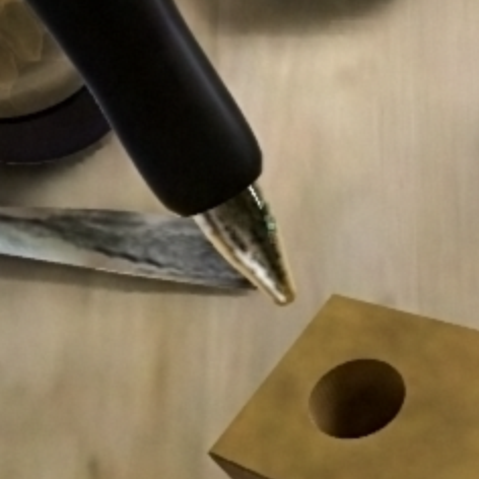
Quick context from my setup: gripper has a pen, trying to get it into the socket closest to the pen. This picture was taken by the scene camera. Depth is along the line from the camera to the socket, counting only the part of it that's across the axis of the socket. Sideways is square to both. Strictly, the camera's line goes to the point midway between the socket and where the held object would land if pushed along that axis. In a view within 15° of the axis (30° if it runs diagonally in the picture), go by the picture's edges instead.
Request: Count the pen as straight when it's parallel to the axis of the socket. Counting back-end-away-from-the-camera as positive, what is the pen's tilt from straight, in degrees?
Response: 14.0 degrees
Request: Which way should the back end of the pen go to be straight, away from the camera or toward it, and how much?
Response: Toward the camera, 14.0 degrees.
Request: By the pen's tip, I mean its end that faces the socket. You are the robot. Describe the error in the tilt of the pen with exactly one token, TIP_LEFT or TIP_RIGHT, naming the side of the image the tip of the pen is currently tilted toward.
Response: TIP_RIGHT
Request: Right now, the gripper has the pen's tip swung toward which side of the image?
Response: Right
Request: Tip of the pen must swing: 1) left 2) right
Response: 1
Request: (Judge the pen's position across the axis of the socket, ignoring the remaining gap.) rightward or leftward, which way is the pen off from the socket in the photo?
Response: leftward
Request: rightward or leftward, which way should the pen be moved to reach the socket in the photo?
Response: rightward
